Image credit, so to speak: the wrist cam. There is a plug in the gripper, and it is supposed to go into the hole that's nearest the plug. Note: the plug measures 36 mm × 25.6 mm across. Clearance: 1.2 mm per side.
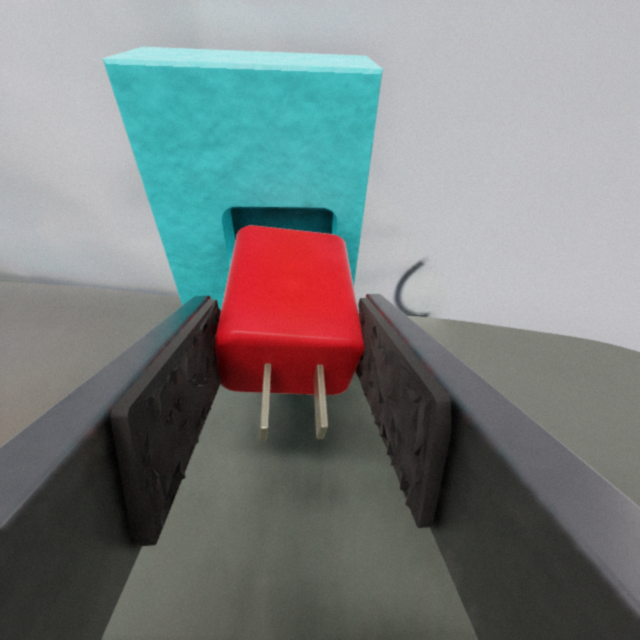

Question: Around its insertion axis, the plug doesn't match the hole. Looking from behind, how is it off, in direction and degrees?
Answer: Clockwise by 6.9°
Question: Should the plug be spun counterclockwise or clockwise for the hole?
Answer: Counterclockwise
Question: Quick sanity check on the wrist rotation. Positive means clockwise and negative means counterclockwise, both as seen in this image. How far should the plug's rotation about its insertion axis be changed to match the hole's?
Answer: -6.9°
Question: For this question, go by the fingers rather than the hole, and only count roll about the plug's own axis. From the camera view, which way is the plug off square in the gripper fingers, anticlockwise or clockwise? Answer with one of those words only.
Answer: clockwise
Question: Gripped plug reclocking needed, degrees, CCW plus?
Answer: +6.5°
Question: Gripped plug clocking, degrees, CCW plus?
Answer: -6.5°
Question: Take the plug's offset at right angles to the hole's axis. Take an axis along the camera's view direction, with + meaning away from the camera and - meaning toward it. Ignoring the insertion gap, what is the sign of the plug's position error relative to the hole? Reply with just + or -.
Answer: +
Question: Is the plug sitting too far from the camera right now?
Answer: Yes
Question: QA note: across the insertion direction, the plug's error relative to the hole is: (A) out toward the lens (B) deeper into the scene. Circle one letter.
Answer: B
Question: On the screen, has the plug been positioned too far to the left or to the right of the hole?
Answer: It has been positioned too far to the right.
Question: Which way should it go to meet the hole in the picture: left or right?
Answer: Left
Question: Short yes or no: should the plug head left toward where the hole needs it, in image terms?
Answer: Yes
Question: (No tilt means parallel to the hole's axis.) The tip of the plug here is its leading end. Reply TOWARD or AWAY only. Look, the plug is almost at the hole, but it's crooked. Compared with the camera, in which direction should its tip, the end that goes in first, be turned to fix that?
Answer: AWAY
